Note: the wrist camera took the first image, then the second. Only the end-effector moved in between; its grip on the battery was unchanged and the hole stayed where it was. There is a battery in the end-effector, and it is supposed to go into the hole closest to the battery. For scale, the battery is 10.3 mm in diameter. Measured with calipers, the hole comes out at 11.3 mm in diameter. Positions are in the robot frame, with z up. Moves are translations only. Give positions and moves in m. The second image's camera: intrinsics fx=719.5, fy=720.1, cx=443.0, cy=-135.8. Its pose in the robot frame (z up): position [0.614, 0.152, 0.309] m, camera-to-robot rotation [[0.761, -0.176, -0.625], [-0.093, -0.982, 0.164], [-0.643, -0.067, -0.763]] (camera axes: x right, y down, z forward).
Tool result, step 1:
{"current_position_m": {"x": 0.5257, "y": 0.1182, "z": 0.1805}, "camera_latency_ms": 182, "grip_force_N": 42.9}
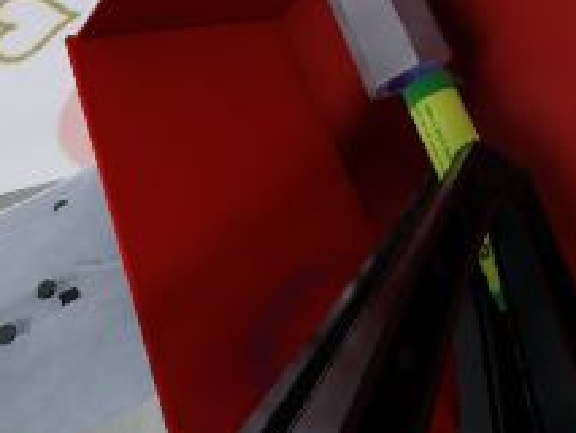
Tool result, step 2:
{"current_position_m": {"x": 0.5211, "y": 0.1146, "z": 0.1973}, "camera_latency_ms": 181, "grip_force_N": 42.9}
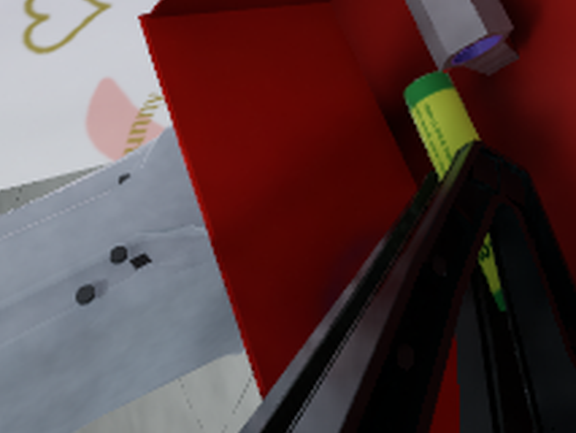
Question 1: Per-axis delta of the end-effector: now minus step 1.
{"x": -0.0046, "y": -0.0036, "z": 0.0168}
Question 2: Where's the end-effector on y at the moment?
0.1146 m
